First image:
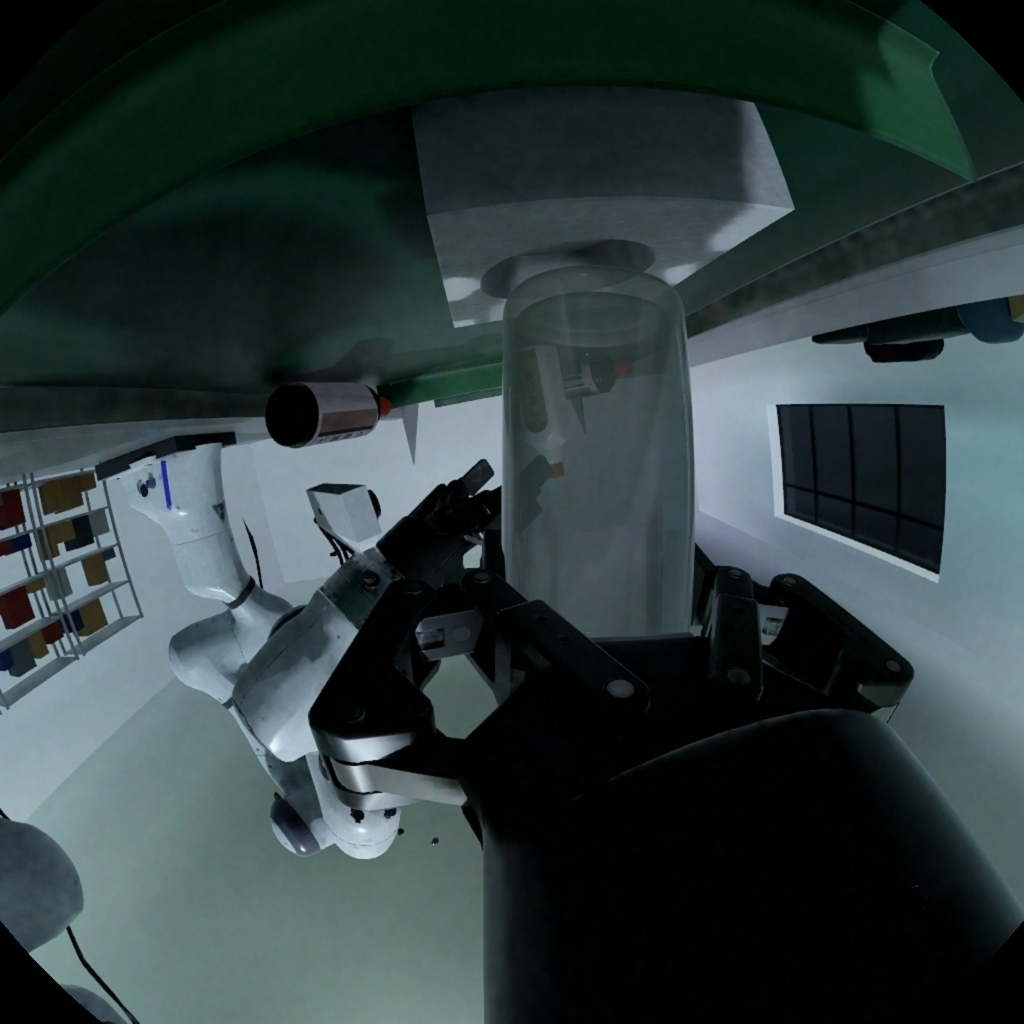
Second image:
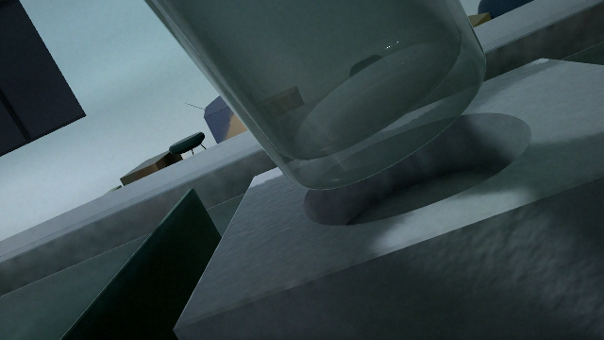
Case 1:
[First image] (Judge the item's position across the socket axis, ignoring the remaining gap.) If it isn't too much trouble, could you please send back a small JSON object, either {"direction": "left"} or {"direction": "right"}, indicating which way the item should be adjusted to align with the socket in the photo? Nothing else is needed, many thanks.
{"direction": "left"}
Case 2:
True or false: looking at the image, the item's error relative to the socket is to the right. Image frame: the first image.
True
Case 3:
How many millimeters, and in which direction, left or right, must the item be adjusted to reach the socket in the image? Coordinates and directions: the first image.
6.4 mm, left
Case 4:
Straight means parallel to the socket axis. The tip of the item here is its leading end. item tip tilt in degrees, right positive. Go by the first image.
7
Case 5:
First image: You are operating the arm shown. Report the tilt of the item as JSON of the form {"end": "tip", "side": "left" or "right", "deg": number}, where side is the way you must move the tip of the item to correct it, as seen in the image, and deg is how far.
{"end": "tip", "side": "left", "deg": 7}
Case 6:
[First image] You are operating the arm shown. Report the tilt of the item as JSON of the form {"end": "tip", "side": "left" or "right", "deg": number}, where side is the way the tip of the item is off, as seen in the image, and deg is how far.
{"end": "tip", "side": "right", "deg": 7}
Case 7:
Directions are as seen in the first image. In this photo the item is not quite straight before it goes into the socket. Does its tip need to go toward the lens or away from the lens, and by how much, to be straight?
Toward the lens, 13°
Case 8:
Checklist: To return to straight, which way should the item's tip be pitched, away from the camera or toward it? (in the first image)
The tip should be pitched 13° toward the camera.
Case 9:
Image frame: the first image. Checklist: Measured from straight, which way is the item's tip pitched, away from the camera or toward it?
The tip is pitched 13° away from the camera.
